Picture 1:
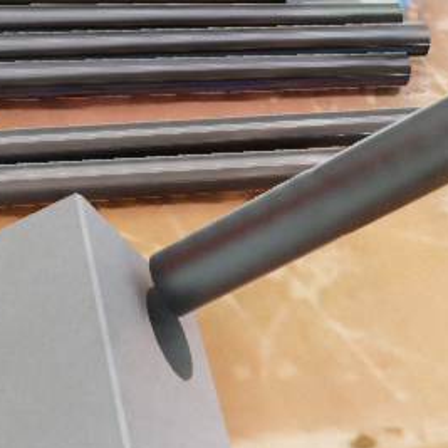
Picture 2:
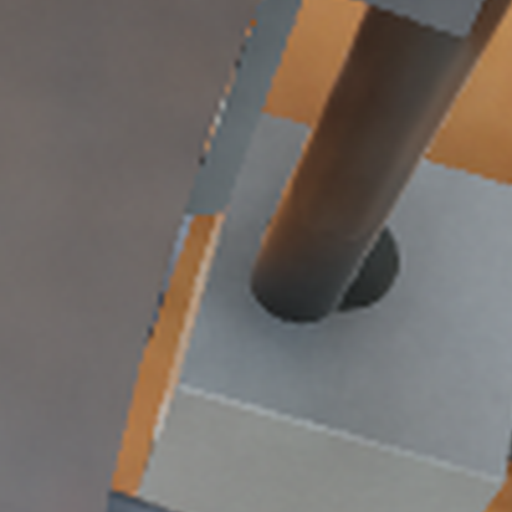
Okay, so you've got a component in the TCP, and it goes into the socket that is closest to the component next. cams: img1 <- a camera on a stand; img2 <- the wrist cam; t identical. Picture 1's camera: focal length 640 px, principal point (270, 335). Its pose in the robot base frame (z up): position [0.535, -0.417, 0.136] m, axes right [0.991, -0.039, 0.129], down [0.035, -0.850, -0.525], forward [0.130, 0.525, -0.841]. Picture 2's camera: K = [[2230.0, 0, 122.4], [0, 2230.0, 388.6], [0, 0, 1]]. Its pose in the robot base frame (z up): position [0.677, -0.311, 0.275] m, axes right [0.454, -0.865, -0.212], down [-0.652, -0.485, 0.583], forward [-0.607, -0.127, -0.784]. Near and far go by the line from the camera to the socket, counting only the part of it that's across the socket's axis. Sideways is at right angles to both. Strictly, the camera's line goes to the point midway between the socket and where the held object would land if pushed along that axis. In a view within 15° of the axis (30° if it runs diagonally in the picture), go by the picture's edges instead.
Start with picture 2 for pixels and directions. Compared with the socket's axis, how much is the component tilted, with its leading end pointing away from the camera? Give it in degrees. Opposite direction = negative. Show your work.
If it were straight, the component would be seen about 29° from end-on
It's seen about 23° from end-on
Its rear end leans 29 - 23 = 6° towards the camera, so its leading end points away from the camera
Final answer: 6
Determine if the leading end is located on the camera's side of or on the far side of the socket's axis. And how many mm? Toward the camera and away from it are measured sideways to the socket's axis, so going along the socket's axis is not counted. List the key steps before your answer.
Picture 2: leading end at (295, 283), socket at (331, 252)
Picture 1: leading end at (168, 285), socket at (170, 333)
Let g be the gap along the axis, d the offset away from picture 2's camera, and s the offset to the right in picture 2
s ≈ -2.4 mm
In picture 2 it looks -5.1 mm out along the axis: 0.51 g + 0.86 d + 0.01 s = -5.1
In picture 1 it looks 2.7 mm out along the axis: 0.96 g + 0.23 d - 0.18 s = 2.7
Solving: g = 4.4 mm, d = -8.5 mm
Final answer: Camera's side, 8.5 mm
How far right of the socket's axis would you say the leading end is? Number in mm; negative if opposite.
-2.4
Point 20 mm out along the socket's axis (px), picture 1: (279, 286)
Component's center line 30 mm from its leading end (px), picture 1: (339, 196)
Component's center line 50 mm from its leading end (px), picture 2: (383, 110)
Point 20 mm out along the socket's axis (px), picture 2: (367, 172)
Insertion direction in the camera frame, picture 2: [-0.12, 0.41, 0.90]
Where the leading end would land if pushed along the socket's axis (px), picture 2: (289, 299)
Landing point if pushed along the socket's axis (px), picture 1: (143, 296)
